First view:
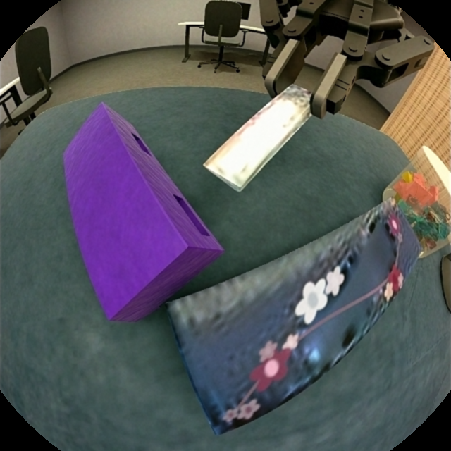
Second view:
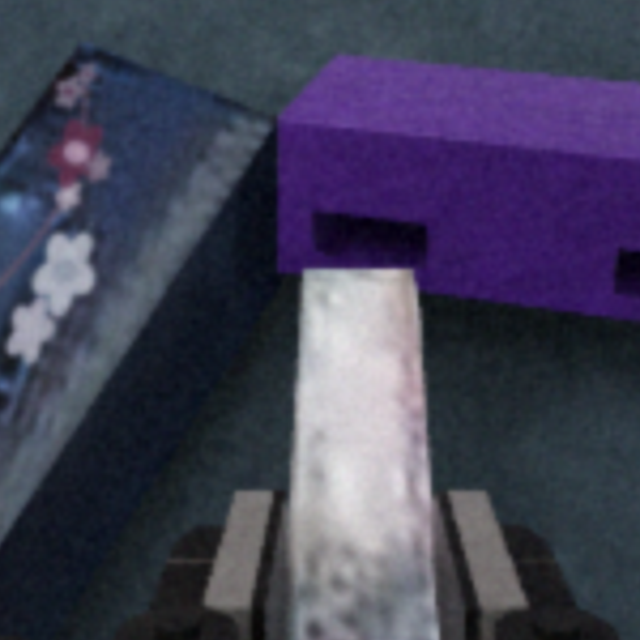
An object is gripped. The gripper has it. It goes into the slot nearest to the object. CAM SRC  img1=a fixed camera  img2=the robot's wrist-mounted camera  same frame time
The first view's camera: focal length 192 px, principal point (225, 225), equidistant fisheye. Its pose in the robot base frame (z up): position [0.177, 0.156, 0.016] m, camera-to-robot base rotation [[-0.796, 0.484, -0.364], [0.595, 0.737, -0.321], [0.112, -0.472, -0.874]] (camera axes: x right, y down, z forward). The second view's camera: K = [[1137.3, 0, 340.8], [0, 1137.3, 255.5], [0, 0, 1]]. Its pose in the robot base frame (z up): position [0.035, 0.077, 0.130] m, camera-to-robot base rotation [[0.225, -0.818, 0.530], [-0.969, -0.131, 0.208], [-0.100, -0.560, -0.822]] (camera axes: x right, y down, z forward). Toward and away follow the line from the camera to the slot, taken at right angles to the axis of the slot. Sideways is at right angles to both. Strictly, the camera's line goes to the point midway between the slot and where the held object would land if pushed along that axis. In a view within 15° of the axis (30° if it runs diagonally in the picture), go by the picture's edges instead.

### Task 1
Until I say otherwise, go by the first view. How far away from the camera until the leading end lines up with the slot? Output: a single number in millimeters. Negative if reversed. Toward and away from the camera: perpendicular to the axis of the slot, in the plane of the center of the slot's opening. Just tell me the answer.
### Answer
-1.2
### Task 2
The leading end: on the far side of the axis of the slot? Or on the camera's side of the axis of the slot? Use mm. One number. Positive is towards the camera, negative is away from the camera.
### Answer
-1.2
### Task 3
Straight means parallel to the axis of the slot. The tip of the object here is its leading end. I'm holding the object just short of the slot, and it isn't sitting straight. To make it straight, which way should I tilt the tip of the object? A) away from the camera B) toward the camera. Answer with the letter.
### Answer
A
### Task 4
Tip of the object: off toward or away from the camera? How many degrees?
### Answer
Toward, 18°
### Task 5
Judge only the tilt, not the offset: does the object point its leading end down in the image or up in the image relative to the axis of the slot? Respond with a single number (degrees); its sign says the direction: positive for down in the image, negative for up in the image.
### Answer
5
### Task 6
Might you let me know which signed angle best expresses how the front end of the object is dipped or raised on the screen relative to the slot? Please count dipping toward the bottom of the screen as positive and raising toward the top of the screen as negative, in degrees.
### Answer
+5°
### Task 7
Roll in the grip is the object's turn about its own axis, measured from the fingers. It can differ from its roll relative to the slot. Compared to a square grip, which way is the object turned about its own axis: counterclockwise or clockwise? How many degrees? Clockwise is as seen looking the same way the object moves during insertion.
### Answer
1° counterclockwise
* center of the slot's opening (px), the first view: (190, 214)
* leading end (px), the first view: (221, 179)
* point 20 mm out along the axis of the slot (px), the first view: (226, 182)
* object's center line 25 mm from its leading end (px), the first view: (256, 143)
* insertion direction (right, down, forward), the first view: [-0.74, 0.66, 0.13]
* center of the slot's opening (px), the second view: (369, 239)
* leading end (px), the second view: (359, 283)
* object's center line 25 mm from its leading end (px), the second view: (359, 382)
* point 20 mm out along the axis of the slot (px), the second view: (345, 284)
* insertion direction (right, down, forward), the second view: [0.24, -0.42, 0.88]
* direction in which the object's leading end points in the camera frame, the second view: [0.01, -0.63, 0.78]
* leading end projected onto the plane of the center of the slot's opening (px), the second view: (381, 241)
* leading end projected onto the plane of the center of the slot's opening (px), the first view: (187, 210)
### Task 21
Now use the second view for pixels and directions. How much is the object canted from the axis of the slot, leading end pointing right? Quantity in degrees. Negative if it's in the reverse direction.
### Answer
-18
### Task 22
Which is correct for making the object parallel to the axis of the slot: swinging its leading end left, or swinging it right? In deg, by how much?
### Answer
18° right
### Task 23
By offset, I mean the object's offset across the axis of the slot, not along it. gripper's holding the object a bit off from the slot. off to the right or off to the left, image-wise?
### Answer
to the right
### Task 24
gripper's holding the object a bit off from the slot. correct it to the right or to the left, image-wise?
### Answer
to the left
